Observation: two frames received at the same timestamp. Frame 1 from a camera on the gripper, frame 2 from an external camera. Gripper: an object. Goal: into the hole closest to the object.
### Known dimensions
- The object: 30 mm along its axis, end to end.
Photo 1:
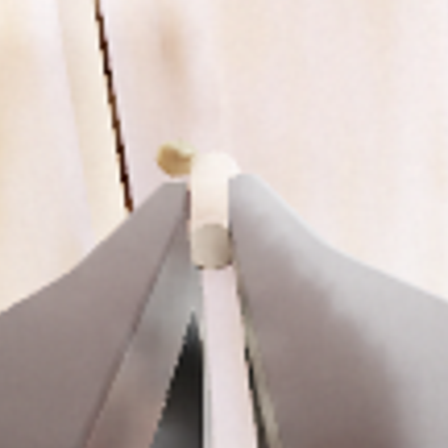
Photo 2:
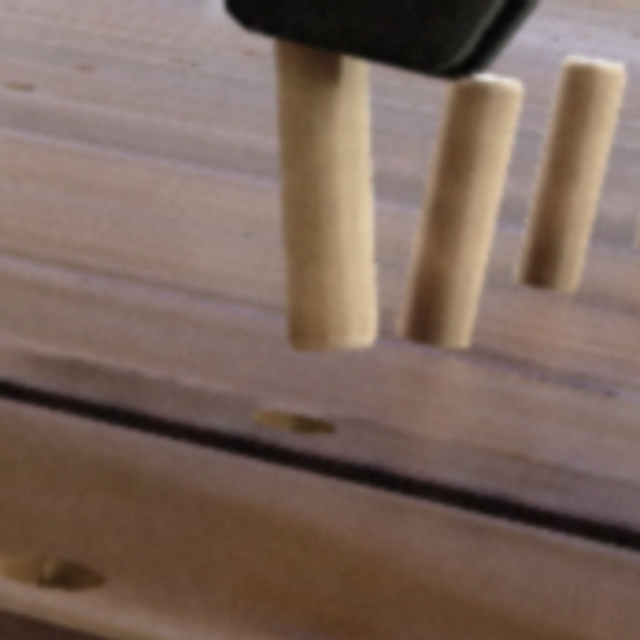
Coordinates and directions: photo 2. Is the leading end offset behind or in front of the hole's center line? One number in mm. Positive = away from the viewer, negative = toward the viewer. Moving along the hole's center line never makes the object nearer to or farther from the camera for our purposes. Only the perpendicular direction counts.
4.5
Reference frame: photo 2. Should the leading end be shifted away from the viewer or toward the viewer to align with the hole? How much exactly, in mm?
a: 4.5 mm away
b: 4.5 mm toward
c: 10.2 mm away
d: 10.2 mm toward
b
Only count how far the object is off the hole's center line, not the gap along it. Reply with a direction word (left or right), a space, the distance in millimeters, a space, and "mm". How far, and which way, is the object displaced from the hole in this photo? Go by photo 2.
right 1.5 mm
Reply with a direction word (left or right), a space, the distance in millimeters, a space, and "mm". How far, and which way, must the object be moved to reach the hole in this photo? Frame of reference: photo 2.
left 1.5 mm
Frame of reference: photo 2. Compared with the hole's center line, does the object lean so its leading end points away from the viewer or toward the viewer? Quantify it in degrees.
toward, 9°
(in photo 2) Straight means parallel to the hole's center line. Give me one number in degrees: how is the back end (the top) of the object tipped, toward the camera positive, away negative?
-9°
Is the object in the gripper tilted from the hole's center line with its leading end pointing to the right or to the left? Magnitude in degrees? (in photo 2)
right, 14°
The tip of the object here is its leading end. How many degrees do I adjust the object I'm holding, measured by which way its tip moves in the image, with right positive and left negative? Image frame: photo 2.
-14°
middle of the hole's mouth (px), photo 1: (177, 158)
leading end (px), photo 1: (215, 173)
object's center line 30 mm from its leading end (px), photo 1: (211, 245)
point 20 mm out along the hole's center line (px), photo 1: (162, 245)
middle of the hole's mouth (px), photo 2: (293, 422)
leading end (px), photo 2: (332, 348)
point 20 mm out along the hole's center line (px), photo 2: (357, 93)
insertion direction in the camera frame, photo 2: [-0.13, 0.92, 0.36]
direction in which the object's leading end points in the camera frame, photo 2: [0.07, 0.98, 0.18]
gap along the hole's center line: 4.1 mm
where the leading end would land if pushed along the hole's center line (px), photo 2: (319, 412)
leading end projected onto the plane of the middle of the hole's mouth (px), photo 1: (217, 156)
